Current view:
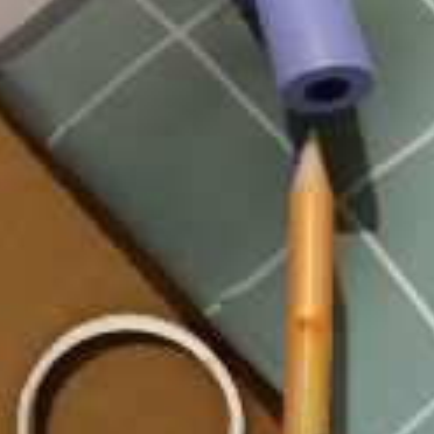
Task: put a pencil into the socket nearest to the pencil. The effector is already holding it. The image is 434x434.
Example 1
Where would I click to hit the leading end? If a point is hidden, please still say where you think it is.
[311, 127]
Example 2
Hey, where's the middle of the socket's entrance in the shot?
[327, 90]
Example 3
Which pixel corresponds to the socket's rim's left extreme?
[303, 95]
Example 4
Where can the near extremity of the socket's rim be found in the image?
[325, 78]
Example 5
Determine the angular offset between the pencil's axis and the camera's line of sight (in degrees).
63
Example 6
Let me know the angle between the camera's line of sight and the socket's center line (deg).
61
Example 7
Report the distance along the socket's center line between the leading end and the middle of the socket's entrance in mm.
5 mm
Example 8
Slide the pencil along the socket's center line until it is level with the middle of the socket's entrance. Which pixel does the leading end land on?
[305, 103]
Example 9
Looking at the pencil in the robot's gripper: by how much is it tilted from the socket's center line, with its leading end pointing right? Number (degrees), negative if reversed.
12
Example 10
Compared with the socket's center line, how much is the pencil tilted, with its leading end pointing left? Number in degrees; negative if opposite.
-12
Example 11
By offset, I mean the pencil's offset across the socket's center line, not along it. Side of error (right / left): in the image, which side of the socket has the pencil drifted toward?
Left
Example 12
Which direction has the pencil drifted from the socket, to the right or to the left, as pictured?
It has drifted to the left.
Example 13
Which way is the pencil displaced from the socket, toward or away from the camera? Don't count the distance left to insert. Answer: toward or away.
away
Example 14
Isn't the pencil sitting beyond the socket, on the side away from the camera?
Yes
